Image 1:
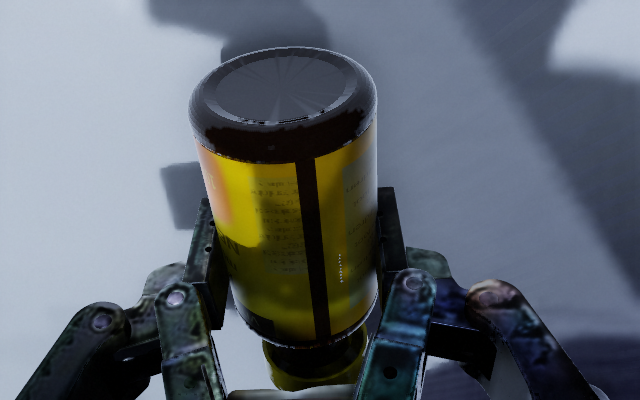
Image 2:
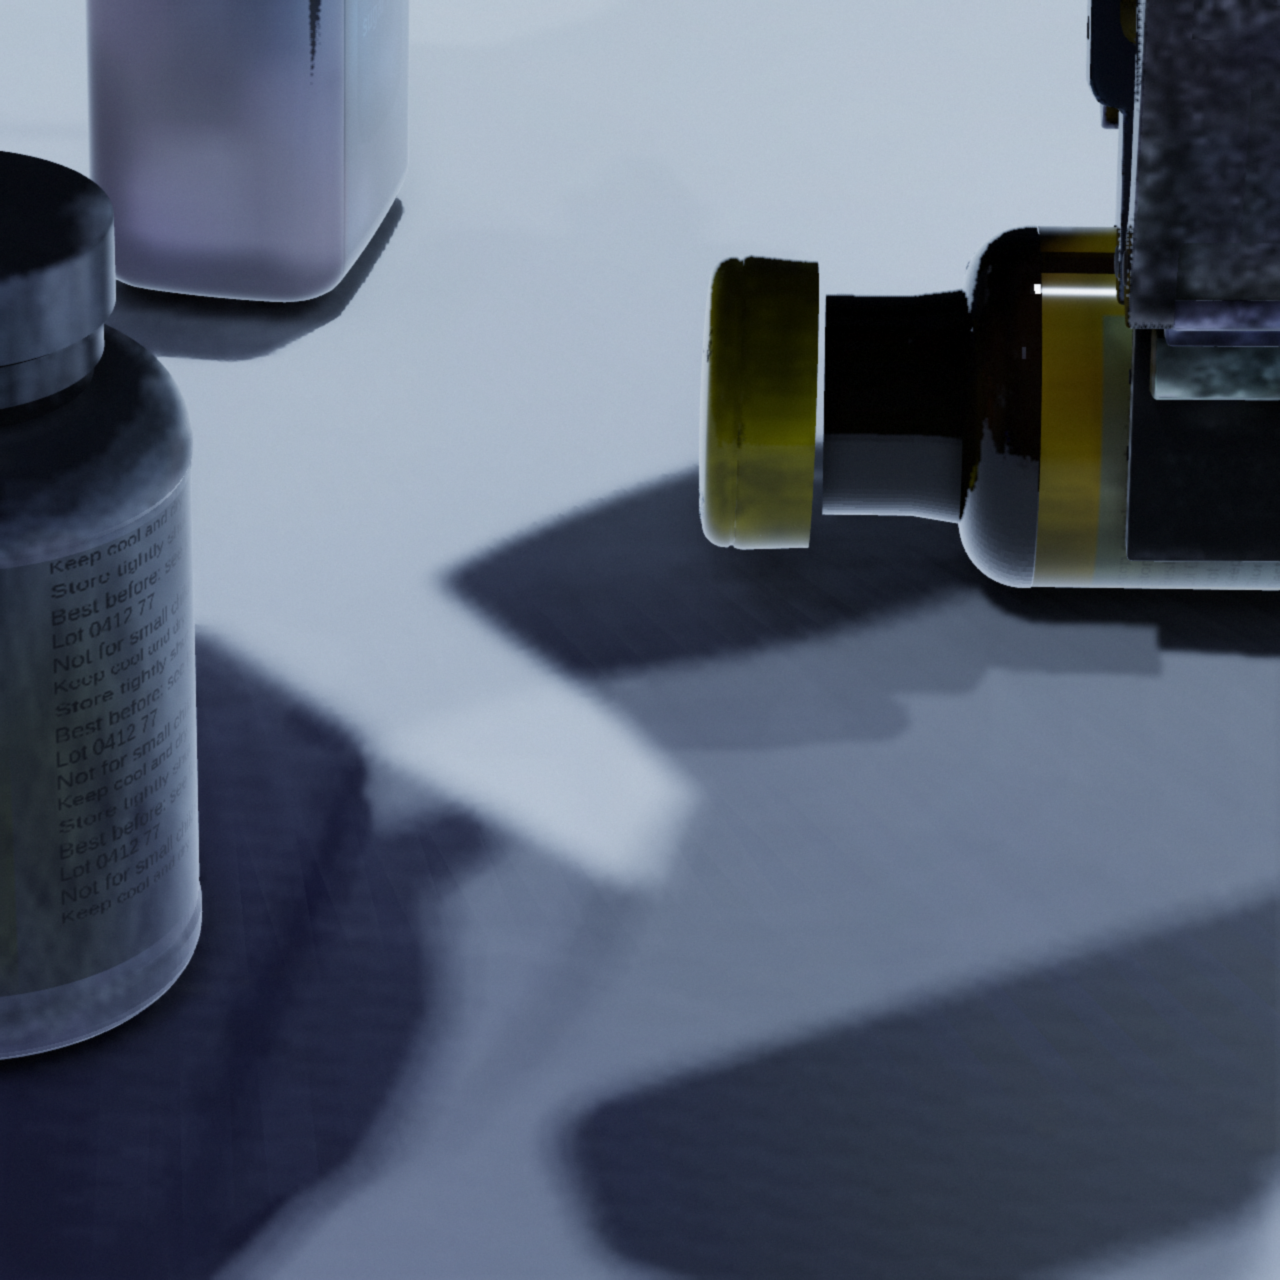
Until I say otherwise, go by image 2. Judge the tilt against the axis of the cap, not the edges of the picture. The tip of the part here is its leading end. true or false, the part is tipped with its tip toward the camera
false
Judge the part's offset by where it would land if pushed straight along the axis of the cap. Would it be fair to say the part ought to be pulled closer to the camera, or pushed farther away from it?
pulled
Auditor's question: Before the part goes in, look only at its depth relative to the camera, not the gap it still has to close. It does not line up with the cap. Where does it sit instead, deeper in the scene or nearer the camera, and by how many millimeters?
Deeper in the scene, 1 mm
